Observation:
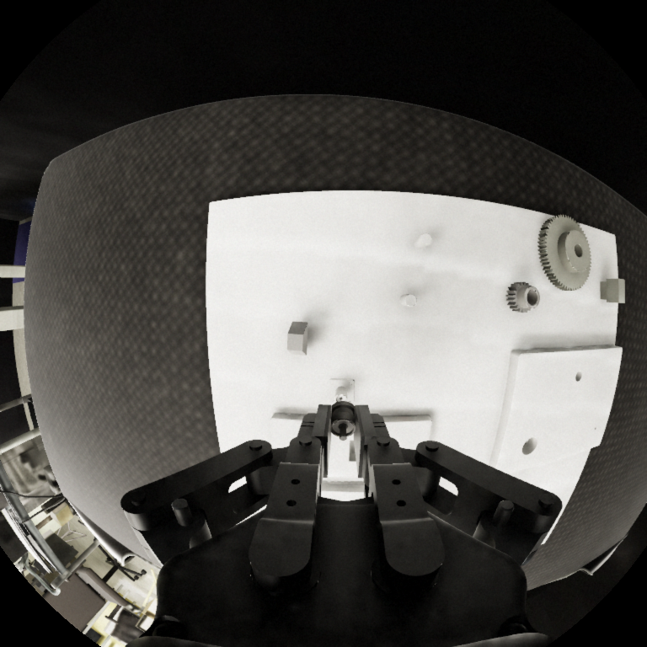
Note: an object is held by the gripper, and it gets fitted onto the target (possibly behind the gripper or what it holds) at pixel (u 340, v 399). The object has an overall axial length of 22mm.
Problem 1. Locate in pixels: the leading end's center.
(342, 410)
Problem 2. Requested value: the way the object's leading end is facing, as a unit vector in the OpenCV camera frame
[0.05, -0.36, 0.93]
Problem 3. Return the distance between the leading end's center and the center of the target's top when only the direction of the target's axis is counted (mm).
24
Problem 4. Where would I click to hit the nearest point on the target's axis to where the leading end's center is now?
(339, 415)
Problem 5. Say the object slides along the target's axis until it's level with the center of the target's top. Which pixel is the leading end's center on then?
(343, 395)
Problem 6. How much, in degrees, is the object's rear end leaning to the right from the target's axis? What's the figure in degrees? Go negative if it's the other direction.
3
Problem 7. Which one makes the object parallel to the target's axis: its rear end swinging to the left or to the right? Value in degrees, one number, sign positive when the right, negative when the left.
-3
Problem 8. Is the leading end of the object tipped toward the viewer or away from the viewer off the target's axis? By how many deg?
16° toward
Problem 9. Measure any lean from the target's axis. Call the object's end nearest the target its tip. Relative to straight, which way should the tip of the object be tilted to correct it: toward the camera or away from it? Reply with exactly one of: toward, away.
away
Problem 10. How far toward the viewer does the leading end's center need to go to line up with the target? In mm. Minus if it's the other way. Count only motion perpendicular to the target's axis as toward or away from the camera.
-3
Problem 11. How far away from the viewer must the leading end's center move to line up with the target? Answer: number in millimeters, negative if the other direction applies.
3
